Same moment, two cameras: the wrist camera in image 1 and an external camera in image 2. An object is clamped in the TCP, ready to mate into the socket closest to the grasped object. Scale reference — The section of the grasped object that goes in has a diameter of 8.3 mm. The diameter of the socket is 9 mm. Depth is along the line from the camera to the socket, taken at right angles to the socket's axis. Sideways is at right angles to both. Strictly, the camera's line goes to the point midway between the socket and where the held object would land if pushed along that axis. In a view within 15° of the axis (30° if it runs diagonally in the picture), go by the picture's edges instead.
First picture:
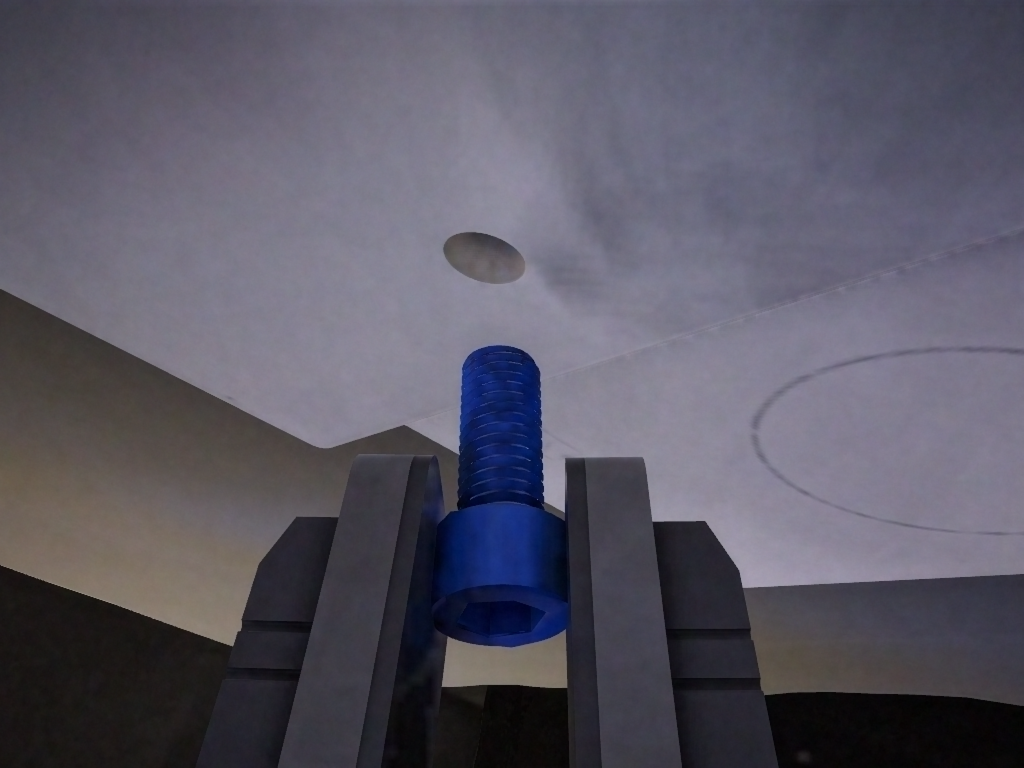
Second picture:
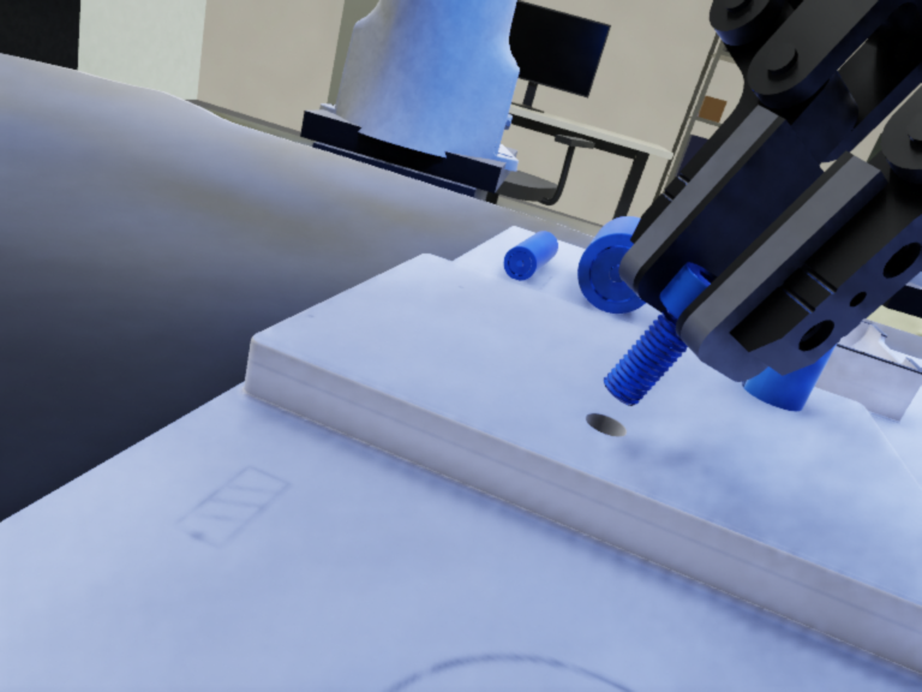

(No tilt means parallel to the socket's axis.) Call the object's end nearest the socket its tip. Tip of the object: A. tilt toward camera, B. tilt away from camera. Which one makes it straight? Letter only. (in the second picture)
A
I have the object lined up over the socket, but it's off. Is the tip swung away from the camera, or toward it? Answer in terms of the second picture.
Away from the camera.
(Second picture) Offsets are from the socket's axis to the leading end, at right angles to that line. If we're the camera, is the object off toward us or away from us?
toward us
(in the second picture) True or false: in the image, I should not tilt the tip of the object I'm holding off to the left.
True
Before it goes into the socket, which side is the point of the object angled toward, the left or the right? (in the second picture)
It's angled toward the left.
